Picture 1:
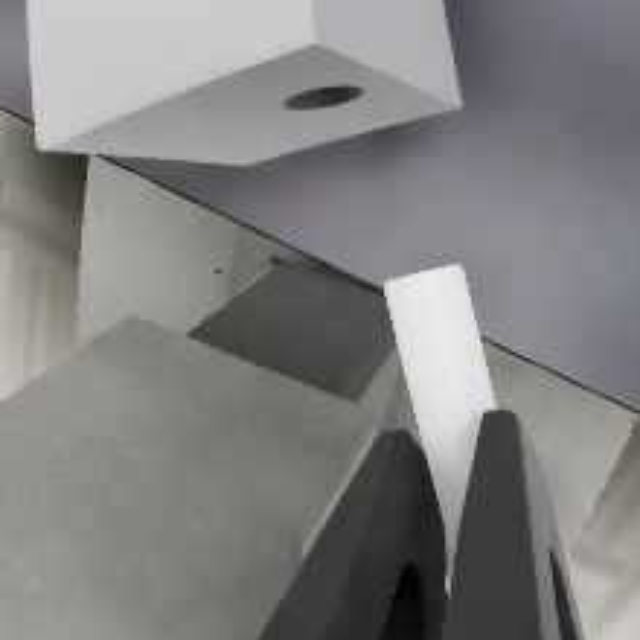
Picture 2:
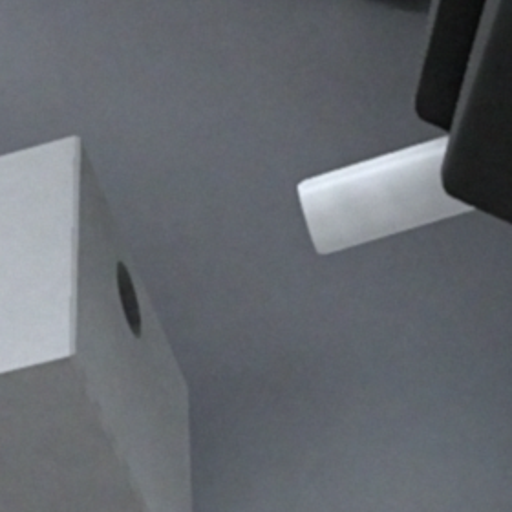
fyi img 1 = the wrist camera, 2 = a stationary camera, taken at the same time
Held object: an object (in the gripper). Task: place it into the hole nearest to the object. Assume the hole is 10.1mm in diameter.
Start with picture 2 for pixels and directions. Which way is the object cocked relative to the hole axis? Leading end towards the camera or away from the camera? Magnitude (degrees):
towards, 3 degrees

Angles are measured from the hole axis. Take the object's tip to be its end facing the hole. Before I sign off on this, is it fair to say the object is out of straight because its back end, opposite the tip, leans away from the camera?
Yes

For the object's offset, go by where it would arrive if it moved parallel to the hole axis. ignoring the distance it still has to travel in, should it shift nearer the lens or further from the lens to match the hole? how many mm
nearer the lens, 7 mm

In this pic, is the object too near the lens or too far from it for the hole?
Too far
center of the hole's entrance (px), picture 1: (323, 98)
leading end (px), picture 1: (422, 273)
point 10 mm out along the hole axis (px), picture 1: (336, 177)
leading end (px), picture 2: (308, 219)
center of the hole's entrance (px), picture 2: (129, 299)
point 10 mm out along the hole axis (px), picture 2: (205, 280)
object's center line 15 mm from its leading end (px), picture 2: (426, 183)
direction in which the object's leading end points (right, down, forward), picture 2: [-0.92, 0.27, 0.27]
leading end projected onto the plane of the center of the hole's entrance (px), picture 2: (131, 264)
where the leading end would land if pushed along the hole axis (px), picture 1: (388, 82)

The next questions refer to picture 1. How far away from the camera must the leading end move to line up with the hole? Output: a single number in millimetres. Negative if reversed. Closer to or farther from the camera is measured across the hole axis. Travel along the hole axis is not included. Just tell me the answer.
2

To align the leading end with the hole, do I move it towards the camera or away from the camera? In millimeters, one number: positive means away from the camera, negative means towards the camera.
2
